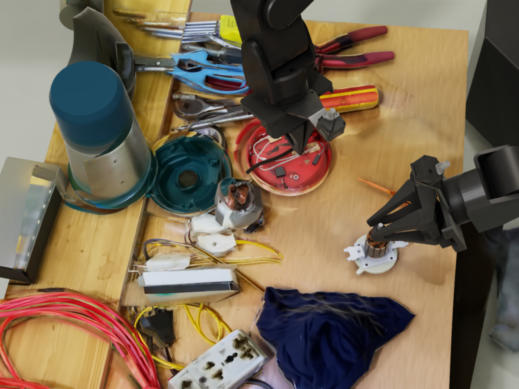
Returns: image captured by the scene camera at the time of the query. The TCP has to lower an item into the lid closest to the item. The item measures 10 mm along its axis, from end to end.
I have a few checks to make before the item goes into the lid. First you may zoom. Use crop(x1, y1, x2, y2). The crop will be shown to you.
crop(230, 80, 410, 260)
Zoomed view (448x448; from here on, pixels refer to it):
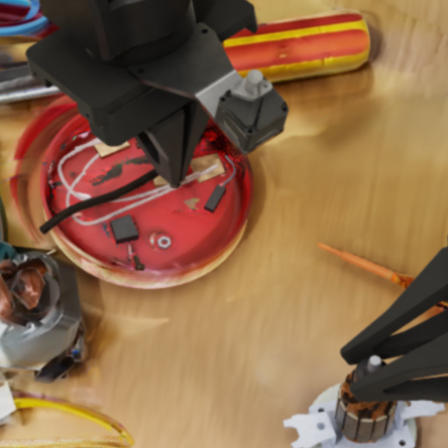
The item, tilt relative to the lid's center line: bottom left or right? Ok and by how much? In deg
Hard to tell from this view: probably between 10° left and 33° right. A closer look or another angle would help.
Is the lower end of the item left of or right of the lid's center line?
right
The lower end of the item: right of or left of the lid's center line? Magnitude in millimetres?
right, 14.7 mm
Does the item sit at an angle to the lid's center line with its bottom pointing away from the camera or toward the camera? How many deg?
Unclear from this view: probably between 14° toward and 29° away. I'd look again from closer, or from another side.
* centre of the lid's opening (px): [146, 183]
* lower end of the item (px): [174, 185]
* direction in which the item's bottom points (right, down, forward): [0.03, 0.55, 0.83]
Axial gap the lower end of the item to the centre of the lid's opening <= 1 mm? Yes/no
yes
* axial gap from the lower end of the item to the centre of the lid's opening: 0.6 mm
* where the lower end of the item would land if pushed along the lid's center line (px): [174, 186]
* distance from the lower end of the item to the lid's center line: 14.7 mm
